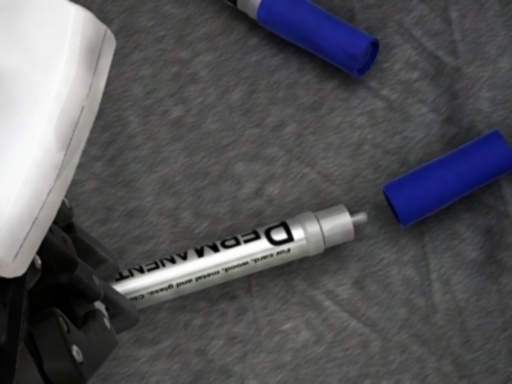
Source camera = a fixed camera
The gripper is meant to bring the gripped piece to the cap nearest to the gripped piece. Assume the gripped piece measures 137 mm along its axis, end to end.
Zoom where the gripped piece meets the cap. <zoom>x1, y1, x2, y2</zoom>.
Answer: <zoom>220, 120, 450, 350</zoom>
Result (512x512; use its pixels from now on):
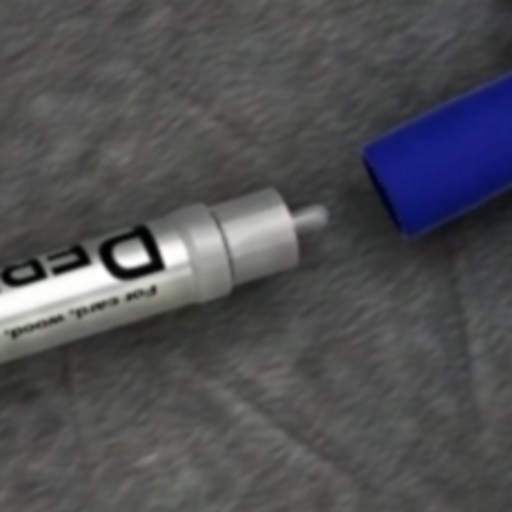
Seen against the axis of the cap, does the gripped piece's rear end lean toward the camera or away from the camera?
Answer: Toward
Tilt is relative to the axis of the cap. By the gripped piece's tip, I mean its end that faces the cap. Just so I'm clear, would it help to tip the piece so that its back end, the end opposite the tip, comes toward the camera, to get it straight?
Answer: No
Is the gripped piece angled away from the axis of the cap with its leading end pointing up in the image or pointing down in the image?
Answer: Down
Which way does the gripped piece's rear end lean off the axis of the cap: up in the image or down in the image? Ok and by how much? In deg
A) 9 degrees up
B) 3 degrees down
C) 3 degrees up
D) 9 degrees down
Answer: A
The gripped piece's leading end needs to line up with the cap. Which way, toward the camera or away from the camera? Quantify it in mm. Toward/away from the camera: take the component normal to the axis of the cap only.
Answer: Unclear from this view: somewhere between 2 mm toward and 15 mm away. I'd look again from closer, or from another side.
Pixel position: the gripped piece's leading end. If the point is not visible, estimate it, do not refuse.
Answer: (328, 213)
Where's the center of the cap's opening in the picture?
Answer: (382, 194)
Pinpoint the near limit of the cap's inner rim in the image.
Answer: (386, 192)
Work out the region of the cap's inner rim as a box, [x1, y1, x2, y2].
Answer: [361, 154, 403, 234]
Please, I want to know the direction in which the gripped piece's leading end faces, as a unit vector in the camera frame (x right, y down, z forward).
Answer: [0.93, -0.29, 0.22]
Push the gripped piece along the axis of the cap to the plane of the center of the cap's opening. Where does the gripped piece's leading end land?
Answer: (380, 186)
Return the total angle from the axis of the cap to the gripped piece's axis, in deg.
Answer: 15 degrees
